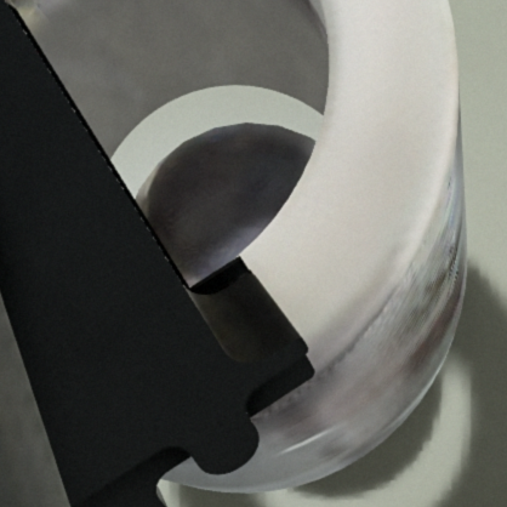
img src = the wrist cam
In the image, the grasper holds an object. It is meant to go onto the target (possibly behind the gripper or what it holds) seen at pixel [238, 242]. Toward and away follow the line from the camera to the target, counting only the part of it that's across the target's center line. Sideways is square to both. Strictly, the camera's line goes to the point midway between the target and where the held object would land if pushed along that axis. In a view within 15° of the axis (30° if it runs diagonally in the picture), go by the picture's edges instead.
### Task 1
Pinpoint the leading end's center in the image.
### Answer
(230,232)

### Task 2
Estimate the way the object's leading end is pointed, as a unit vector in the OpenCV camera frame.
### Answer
[0.25, 0.38, 0.89]

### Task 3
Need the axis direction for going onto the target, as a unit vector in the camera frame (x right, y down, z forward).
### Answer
[0.24, 0.40, 0.88]

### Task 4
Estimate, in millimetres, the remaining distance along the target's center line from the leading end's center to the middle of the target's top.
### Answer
15.3 mm

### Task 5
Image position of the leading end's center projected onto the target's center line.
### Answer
(227,225)

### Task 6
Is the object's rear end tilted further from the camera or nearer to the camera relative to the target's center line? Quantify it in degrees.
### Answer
0.7° nearer

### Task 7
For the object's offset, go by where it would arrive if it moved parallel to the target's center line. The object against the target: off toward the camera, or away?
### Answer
toward the camera

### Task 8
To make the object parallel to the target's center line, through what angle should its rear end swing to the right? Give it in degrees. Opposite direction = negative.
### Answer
0.9
